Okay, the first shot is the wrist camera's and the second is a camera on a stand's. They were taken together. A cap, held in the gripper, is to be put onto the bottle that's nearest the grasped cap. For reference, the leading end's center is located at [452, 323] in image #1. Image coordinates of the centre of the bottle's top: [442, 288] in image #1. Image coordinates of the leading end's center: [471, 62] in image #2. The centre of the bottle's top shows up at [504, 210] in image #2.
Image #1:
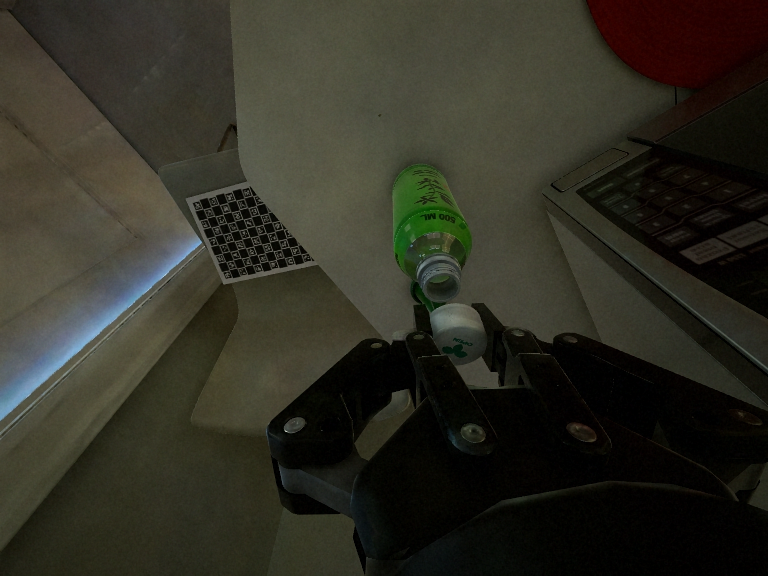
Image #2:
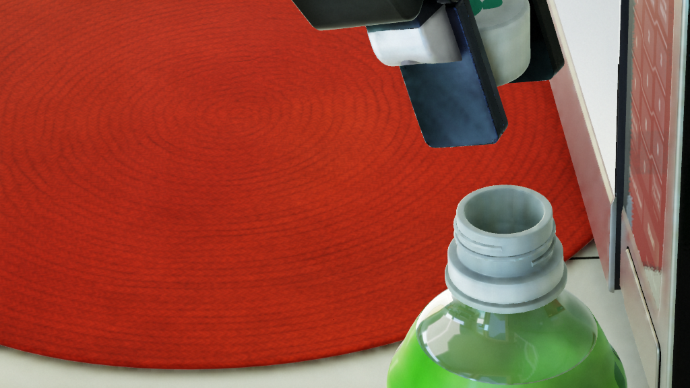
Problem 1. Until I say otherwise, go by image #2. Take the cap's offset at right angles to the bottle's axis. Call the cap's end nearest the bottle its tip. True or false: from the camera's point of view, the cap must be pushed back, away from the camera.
False

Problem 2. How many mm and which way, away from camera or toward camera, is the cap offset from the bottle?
2.8 mm away from the camera.

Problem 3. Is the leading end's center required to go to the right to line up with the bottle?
Yes

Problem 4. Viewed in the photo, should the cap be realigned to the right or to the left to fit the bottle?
Right
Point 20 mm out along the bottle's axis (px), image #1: [446, 307]
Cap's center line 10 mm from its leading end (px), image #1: [455, 337]
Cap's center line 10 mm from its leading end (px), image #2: [470, 27]
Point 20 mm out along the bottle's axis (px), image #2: [504, 145]
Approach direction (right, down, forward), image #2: [0.04, 0.83, 0.55]
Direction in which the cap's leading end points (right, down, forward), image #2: [0.04, 0.84, 0.55]
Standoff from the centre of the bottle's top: 43.2 mm
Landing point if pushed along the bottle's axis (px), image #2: [473, 204]
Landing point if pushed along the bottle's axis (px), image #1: [441, 278]
